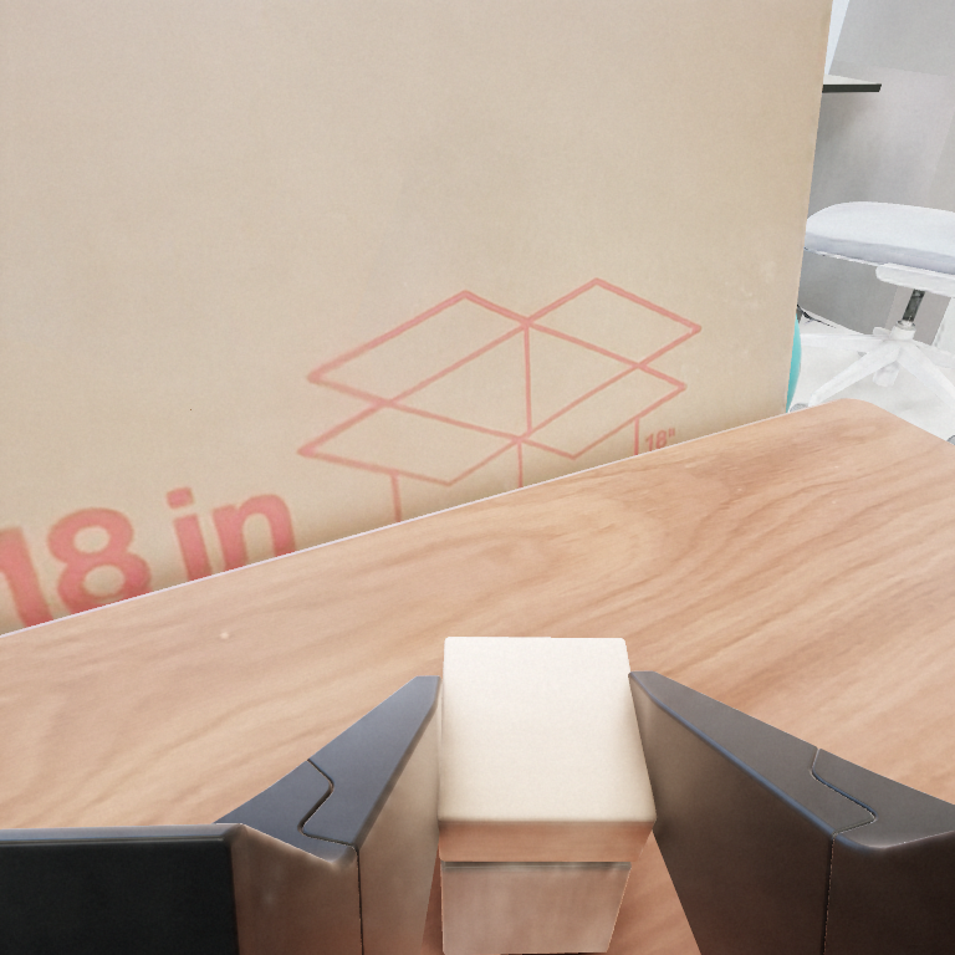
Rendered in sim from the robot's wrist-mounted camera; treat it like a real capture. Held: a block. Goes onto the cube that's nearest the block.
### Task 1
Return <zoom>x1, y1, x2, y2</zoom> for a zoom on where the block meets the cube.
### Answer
<zoom>360, 570, 730, 940</zoom>
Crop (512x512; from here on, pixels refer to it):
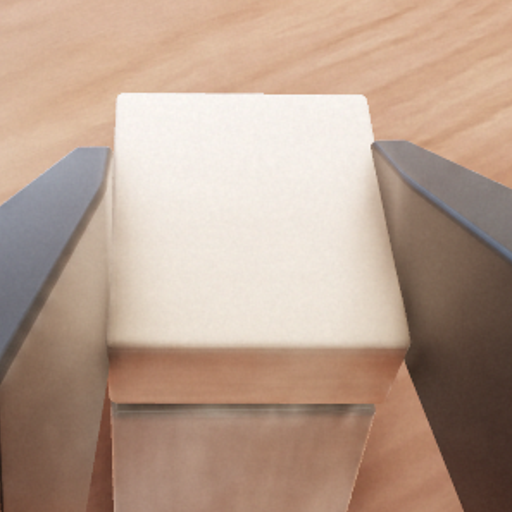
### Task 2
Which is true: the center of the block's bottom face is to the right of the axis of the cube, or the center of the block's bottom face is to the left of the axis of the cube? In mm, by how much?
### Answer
0 mm
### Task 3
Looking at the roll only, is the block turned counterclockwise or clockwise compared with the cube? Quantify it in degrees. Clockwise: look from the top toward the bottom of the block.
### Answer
Clockwise, 1 degree
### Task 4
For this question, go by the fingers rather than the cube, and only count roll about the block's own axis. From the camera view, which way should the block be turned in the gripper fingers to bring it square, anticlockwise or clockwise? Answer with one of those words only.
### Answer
anticlockwise
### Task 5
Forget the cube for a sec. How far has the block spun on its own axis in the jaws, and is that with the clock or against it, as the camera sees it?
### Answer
2 degrees with the clock
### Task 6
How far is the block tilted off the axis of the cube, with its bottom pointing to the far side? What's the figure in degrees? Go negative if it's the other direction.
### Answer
8
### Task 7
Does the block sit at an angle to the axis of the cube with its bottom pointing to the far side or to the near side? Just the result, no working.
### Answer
Far side
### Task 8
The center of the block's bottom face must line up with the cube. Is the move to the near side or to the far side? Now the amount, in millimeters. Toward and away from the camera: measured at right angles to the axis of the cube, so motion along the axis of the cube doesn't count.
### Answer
0 mm
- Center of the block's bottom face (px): (240, 272)
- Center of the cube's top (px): (234, 288)
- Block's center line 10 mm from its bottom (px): (245, 230)
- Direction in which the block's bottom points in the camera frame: [0.00, 0.74, 0.67]
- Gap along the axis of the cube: 4 mm
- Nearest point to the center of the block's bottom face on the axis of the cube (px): (237, 268)
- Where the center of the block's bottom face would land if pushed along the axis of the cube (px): (237, 292)
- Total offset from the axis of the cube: 1 mm
